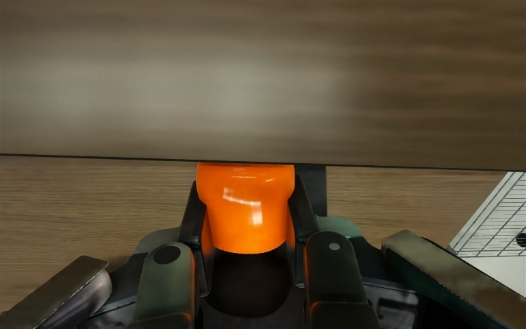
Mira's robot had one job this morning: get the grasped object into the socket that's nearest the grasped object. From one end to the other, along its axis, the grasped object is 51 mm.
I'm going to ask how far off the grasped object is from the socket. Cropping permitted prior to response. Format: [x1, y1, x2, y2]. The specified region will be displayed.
[130, 59, 400, 329]
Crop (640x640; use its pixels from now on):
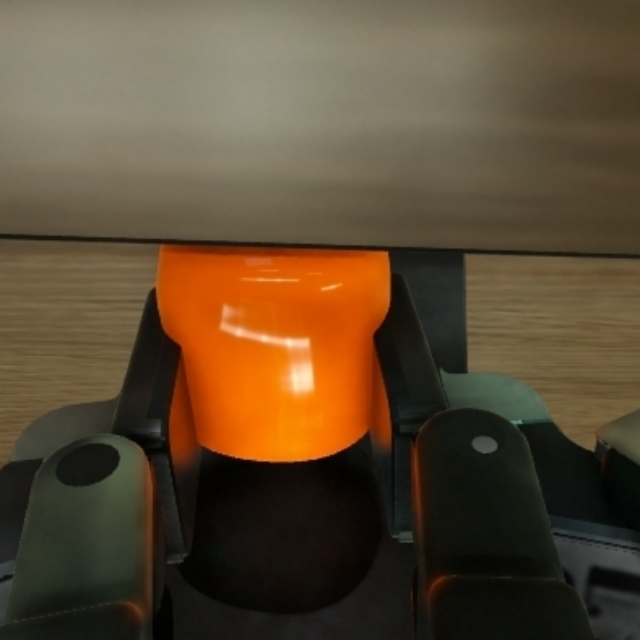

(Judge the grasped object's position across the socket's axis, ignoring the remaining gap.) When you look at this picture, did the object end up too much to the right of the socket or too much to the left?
right

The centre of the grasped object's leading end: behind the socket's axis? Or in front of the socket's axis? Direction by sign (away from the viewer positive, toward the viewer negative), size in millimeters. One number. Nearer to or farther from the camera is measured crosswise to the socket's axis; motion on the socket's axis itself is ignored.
7.8

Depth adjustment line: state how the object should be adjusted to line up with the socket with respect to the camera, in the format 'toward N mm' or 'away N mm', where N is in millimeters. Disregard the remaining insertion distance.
toward 7.8 mm

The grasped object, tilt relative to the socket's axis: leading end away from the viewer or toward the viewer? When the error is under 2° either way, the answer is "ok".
toward

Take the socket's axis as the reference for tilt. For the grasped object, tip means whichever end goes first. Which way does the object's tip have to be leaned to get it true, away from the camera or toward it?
Away
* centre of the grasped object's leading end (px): (282,396)
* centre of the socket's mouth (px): (277,508)
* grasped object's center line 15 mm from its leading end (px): (275,319)
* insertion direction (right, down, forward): [0.03, 0.75, 0.66]
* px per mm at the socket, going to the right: 5.9
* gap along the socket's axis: 20.0 mm
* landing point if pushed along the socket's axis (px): (289,466)
